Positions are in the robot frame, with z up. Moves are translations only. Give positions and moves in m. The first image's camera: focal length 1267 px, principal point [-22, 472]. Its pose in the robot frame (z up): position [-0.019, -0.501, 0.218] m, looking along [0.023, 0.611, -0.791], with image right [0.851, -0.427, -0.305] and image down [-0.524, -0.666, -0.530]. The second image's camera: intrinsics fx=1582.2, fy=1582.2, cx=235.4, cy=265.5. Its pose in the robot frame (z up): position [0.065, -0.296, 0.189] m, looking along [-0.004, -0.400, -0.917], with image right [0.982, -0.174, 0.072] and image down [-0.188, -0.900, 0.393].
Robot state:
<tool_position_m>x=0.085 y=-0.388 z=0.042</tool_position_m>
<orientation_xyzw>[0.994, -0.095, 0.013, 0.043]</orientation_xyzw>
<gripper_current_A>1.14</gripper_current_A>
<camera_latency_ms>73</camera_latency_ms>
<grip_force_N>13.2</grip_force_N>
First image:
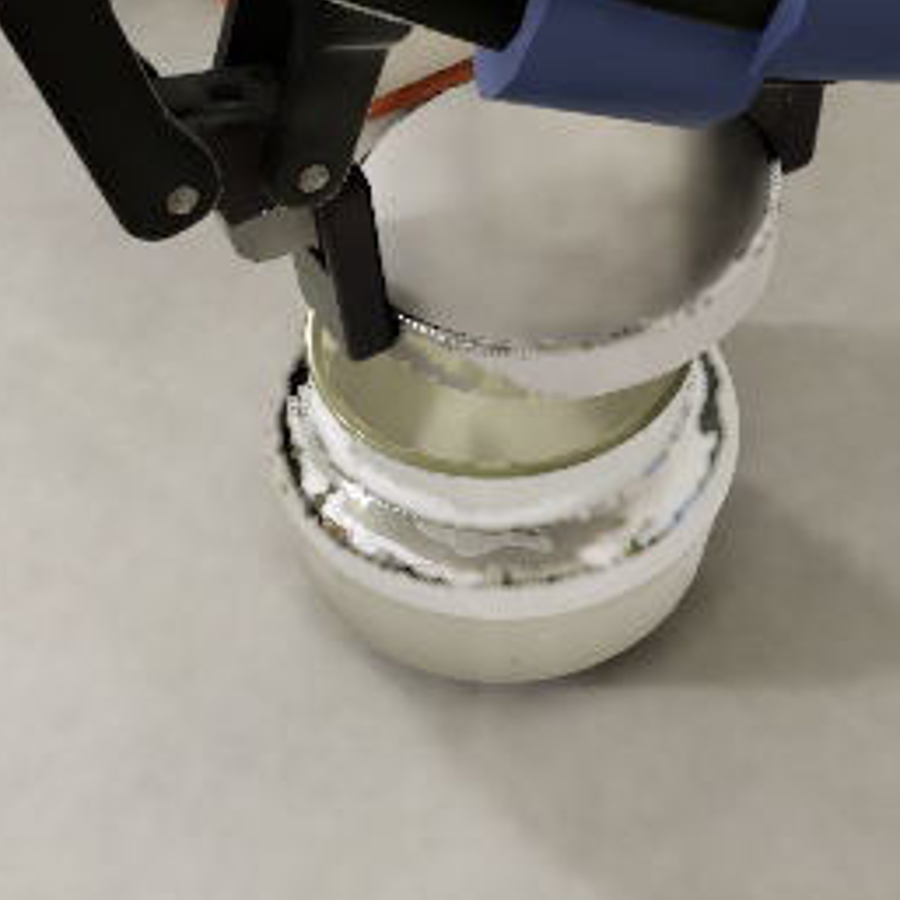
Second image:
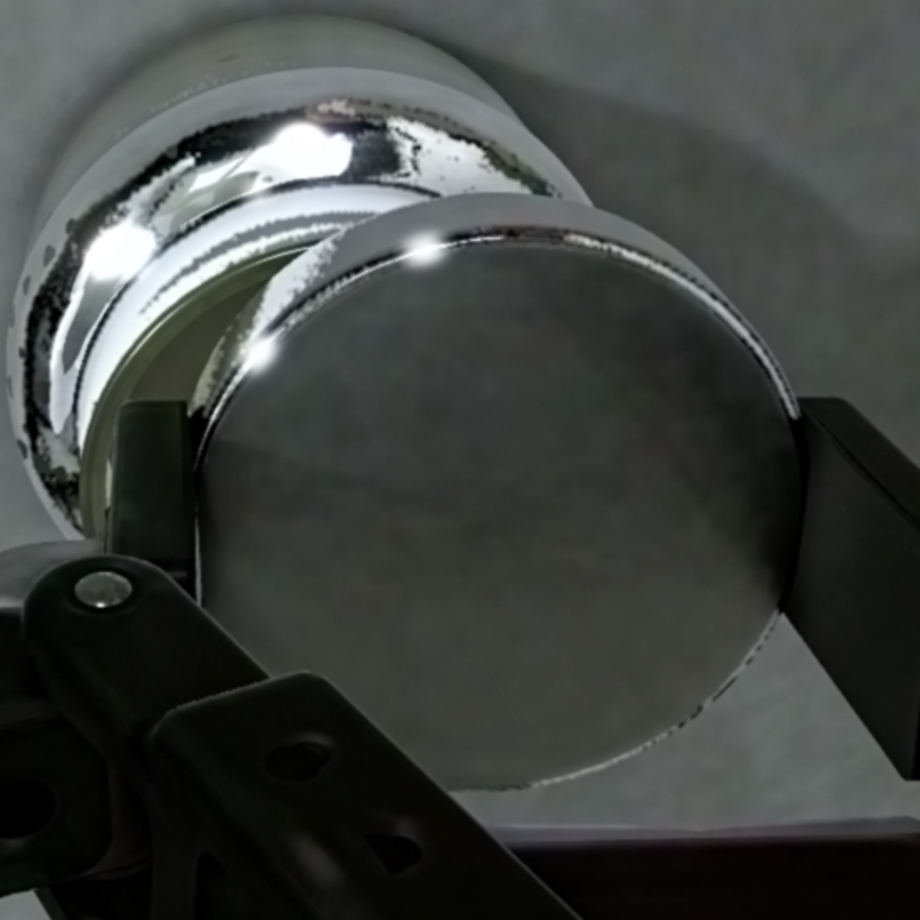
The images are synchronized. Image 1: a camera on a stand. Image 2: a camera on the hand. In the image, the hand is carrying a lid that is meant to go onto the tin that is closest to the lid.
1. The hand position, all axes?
x=0.085 y=-0.388 z=0.042
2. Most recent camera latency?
73 ms
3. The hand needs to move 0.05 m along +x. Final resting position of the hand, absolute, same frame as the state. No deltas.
x=0.135 y=-0.388 z=0.042
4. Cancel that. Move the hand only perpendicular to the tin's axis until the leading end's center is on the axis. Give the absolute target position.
x=0.072 y=-0.391 z=0.042
